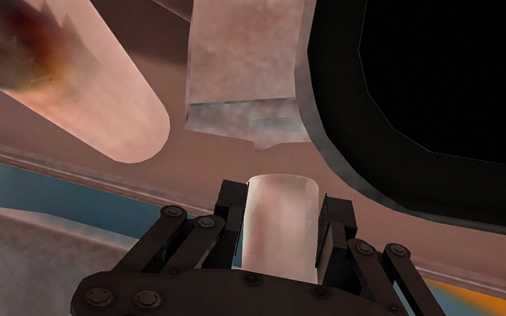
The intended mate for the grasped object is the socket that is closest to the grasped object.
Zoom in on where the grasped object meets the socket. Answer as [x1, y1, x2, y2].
[180, 56, 440, 316]
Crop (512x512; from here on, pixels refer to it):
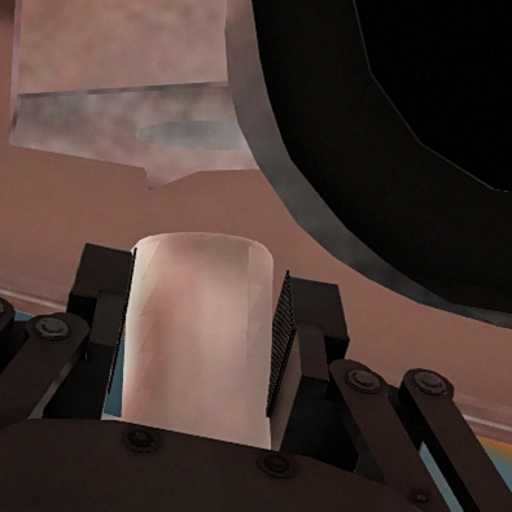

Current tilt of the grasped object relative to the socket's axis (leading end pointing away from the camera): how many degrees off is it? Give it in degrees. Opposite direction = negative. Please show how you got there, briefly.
If it were straight, the grasped object would be seen about 84° from end-on
It's seen about 77° from end-on
Its rear end leans 84 - 77 = 7° nearer to the camera, so its leading end points further from the camera
=> 7

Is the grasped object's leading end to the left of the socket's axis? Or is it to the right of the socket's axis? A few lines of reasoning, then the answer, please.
Leading end at (201, 247), socket at (208, 136)
Gap along the axis ≈ 19.1 mm
Pushed straight in, it lands at (204, 136)
Its miss has a component of 4.0 px to the left
Scale that way ≈ 5.88 px/mm
Offset = 4.0 / 5.88 = 0.7 mm
=> left

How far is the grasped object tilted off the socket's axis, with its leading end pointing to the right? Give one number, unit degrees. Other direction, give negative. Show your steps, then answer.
Leading end at (201, 247)
30 mm back along its center line: (194, 429)
If it were straight, that would be at (196, 429)
The difference has a component of 2.0 px to the left
At about 6.16 px/mm, that's 2.0 / 6.16 = 0.3 mm
Its rear end leans asin(0.3 / 30) = 1° that way, so its leading end points to the right
=> 1

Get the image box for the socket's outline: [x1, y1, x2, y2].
[134, 120, 281, 150]

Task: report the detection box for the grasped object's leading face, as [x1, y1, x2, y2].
[129, 230, 272, 263]

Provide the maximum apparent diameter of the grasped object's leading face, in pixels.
143 px

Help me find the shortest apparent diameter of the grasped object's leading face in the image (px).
32 px

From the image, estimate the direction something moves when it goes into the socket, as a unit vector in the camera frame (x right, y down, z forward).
[0.03, -0.99, 0.14]
